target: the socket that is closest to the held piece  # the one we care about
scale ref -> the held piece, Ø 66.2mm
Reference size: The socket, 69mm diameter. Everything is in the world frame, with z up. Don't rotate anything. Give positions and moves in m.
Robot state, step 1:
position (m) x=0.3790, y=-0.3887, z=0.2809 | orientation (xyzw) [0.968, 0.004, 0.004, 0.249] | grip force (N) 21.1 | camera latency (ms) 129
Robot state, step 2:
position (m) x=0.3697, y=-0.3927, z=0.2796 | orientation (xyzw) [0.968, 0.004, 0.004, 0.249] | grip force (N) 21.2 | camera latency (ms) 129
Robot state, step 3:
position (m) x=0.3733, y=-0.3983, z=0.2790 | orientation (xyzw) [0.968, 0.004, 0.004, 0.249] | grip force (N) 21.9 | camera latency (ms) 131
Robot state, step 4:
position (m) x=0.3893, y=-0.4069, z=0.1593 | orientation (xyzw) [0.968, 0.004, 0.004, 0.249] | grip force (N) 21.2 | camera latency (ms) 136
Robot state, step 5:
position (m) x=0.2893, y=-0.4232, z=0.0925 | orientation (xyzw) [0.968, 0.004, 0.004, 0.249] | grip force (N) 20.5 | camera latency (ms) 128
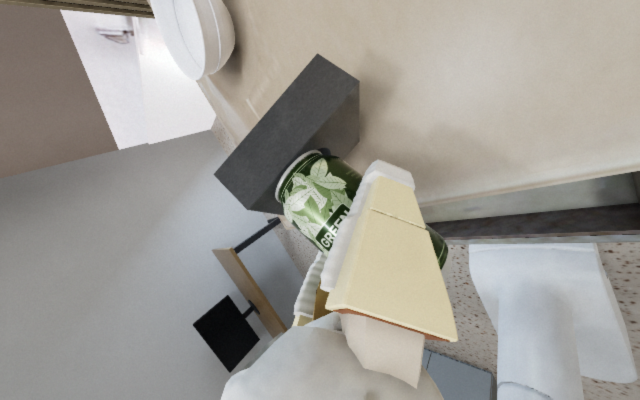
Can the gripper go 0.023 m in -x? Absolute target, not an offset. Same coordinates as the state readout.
x=0.2663, y=-0.4232, z=0.0925
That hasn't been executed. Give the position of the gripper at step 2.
x=0.3697, y=-0.3927, z=0.2796
